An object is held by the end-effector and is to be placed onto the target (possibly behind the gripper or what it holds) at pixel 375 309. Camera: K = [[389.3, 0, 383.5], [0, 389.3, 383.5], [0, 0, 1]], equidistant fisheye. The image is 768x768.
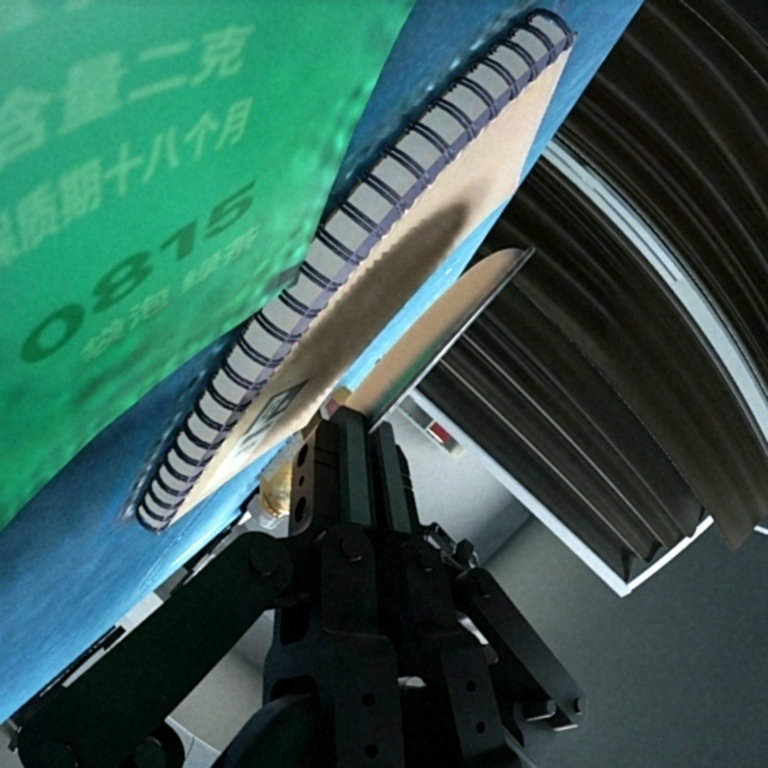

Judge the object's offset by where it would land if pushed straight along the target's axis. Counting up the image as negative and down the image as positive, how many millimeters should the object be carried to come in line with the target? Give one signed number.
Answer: -7.0 mm
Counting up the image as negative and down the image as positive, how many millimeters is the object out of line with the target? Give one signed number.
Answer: +7.0 mm
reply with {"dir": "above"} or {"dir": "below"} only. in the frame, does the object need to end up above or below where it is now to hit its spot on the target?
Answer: {"dir": "above"}
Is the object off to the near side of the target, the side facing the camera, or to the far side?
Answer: far
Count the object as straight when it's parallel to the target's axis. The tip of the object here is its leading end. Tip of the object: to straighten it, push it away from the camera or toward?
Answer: Toward
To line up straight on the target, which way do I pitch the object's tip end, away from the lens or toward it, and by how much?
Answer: Toward the lens, 3.3°
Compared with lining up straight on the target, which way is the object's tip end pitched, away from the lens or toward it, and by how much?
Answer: Away from the lens, 3.3°
